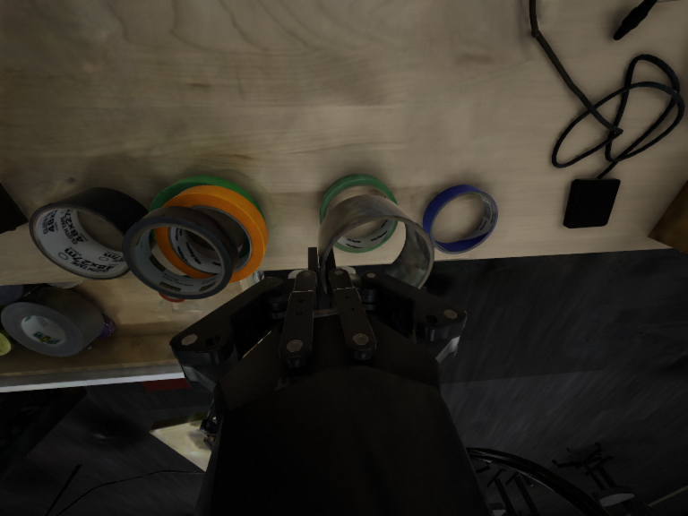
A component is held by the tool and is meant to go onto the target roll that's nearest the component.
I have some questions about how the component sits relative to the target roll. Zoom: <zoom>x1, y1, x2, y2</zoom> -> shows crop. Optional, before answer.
<zoom>230, 120, 420, 310</zoom>
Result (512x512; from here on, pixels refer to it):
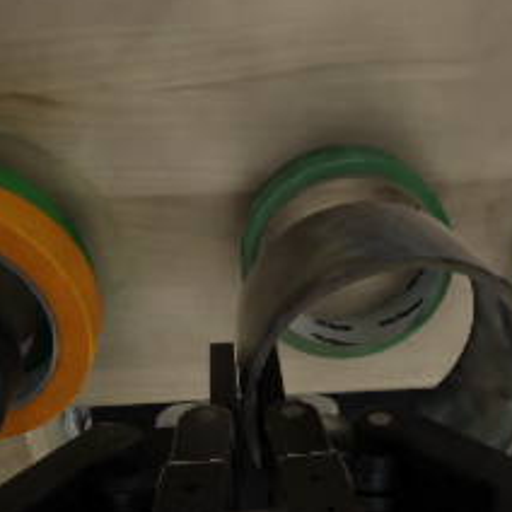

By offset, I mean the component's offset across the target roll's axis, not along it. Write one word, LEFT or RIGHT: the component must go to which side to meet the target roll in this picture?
RIGHT

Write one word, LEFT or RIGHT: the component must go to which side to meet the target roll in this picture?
RIGHT
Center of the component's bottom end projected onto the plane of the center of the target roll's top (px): [331, 238]
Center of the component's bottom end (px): [357, 323]
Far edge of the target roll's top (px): [377, 355]

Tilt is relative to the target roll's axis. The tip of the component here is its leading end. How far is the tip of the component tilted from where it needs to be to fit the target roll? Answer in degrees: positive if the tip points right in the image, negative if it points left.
-4°

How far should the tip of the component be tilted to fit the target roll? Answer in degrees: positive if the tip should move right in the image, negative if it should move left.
+4°
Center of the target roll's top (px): [349, 268]
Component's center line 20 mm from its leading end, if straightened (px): [368, 355]
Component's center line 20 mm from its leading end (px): [372, 353]
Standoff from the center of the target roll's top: 74.4 mm
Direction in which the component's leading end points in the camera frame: [-0.14, -0.49, 0.86]

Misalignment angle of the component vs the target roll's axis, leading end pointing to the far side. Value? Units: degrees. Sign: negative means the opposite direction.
1
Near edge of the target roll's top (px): [315, 166]

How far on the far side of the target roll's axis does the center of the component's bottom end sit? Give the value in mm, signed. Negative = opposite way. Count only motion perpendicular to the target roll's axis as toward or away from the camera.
-15.5

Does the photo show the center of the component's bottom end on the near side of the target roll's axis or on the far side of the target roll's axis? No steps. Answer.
Near side
